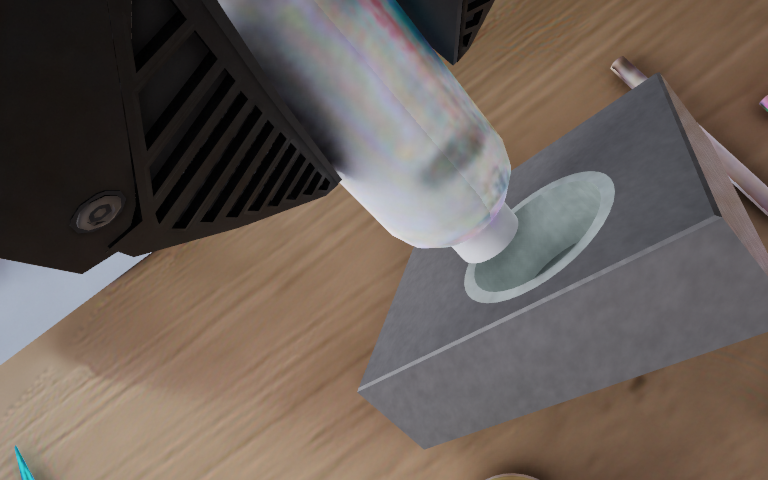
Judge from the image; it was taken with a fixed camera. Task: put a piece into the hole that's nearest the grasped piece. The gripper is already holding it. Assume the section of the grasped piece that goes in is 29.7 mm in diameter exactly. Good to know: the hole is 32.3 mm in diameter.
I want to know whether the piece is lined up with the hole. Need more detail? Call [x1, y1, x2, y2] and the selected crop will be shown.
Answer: [240, 0, 700, 460]
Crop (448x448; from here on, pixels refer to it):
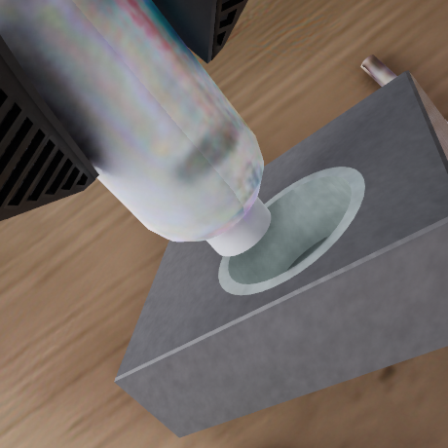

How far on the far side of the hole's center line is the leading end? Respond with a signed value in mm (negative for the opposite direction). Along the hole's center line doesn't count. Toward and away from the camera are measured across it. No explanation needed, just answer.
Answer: 7.1

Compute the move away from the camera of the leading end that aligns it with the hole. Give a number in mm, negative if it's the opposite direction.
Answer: -7.1

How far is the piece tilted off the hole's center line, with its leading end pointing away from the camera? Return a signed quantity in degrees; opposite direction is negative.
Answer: 10

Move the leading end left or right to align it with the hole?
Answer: right

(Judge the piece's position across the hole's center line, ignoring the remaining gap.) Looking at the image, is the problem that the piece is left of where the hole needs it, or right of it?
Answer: It's left of it.

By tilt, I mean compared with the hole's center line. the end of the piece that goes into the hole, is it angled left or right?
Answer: left

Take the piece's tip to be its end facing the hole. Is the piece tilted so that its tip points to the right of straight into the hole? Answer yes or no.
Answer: no

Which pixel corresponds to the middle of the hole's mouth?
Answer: (285, 228)

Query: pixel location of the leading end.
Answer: (242, 230)

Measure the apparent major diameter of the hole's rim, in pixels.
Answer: 150 px

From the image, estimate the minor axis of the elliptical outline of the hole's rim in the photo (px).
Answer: 64 px

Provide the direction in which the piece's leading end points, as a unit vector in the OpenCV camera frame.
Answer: [0.64, 0.64, 0.43]

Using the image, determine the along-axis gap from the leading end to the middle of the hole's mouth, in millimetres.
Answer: 3.5 mm

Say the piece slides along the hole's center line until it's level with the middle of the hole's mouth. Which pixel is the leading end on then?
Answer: (251, 240)
